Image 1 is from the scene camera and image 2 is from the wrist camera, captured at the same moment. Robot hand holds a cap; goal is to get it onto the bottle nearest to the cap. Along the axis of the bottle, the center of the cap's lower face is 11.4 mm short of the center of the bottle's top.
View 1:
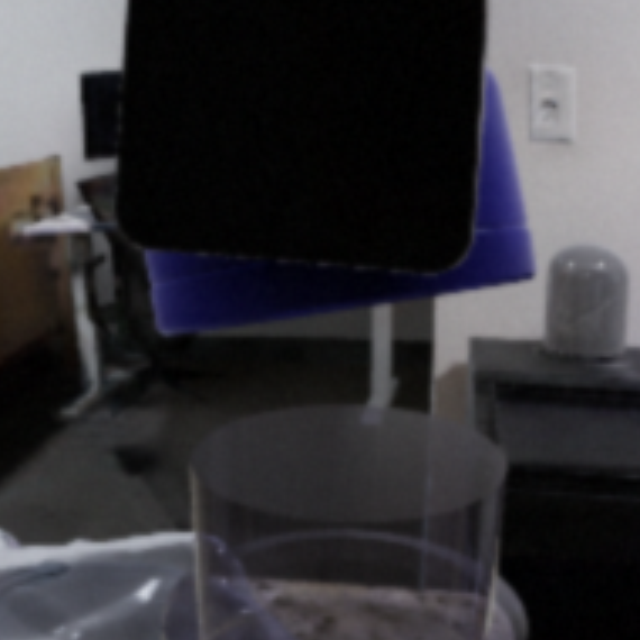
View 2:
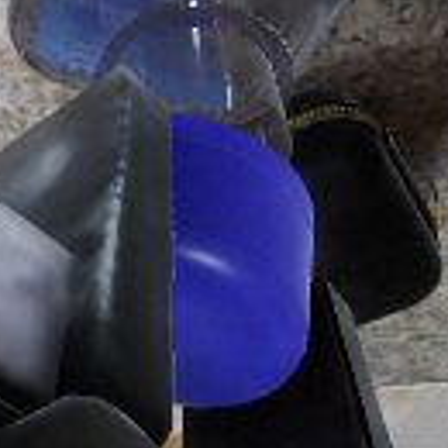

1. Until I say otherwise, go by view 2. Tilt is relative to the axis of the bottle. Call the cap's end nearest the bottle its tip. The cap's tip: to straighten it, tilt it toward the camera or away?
Toward, by 2°.
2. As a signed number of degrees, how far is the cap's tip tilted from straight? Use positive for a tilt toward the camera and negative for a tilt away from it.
-2°
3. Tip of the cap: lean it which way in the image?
Left
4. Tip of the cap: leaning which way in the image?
Right
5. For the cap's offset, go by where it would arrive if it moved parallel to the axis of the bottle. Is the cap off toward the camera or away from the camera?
toward the camera
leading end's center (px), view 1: (347, 303)
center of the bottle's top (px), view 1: (348, 454)
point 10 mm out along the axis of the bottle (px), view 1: (349, 332)
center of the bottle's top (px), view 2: (200, 155)
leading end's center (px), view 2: (184, 206)
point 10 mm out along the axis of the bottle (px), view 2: (207, 212)
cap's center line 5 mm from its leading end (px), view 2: (177, 238)
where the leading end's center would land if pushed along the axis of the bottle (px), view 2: (179, 140)
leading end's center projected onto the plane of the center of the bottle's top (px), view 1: (347, 436)
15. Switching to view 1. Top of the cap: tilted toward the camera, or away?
Away
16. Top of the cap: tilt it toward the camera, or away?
Toward
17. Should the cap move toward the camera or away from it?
toward
